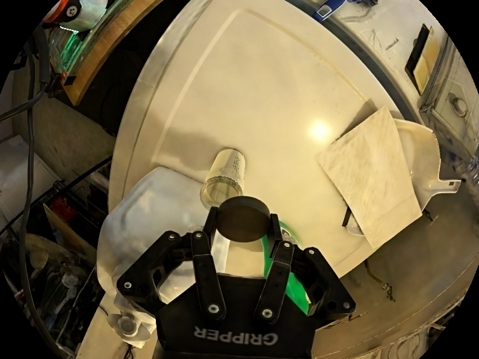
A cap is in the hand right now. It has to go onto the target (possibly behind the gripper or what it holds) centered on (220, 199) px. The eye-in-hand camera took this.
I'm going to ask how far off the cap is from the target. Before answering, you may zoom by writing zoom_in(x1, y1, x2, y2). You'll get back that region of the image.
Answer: zoom_in(170, 120, 310, 260)
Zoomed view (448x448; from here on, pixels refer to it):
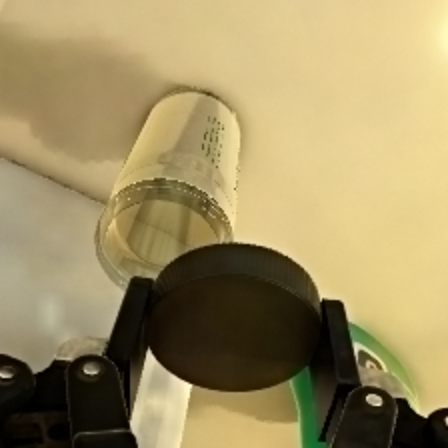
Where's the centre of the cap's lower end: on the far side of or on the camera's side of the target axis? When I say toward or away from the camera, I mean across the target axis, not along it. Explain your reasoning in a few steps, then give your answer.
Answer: Leading end at x=234, y=308, target at x=161, y=253
Gap along the axis ≈ 19.2 mm
Pushed straight on, it lands at x=236, y=271
Its miss has a component of 6.4 px away from the camera
Scale that way ≈ 2.49 px/mm
Offset = 6.4 / 2.49 = 2.6 mm
So: Far side
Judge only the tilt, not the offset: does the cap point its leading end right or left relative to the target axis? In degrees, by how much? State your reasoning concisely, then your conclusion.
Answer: Leading end at x=234, y=308
10 mm back along its center line: x=233, y=333
If it were straight, that would be at x=233, y=331
The difference has a component of 0.8 px right
At about 3.49 px/mm, that's 0.8 / 3.49 = 0.2 mm
Its back end leans asin(0.2 / 10) = 1° that way, so its leading end points left
So: 1° left
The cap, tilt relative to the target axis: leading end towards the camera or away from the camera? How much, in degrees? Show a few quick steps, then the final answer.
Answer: If it were straight, the cap would be seen about 40° from end-on
It's seen about 45° from end-on
Its back end leans 45 - 40 = 5° away from the camera, so its leading end points towards the camera
So: 5° towards
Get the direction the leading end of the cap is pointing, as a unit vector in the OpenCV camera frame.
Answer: [0.04, -0.54, 0.84]
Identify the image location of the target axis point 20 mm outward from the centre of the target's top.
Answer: x=151, y=291
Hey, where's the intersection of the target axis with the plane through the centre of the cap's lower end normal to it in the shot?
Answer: x=152, y=289
